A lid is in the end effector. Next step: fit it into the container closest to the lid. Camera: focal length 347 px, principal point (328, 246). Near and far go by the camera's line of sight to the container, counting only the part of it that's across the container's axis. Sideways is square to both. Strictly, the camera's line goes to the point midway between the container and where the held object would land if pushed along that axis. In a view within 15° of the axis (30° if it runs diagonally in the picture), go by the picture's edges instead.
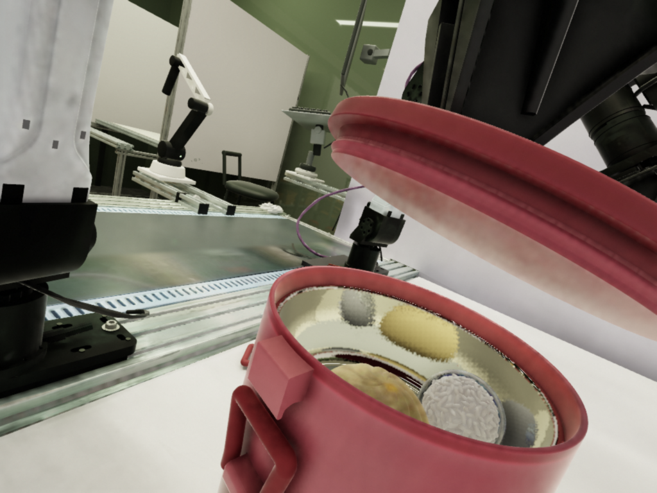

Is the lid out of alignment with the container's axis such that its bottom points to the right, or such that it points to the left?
Left
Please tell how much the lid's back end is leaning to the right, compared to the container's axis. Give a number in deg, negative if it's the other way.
10
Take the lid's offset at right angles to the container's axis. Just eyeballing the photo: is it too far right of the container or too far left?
It's too far right.
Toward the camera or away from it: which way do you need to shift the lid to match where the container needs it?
Away
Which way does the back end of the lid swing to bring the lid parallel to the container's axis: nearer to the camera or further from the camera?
Nearer
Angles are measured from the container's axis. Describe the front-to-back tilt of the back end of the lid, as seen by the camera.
Leaning away from the camera
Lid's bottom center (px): (473, 241)
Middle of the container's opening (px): (416, 325)
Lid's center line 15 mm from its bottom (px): (494, 208)
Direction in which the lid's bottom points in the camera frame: [-0.51, 0.85, 0.12]
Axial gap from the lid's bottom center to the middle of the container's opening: 48.9 mm
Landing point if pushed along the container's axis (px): (430, 346)
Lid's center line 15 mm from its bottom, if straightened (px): (488, 205)
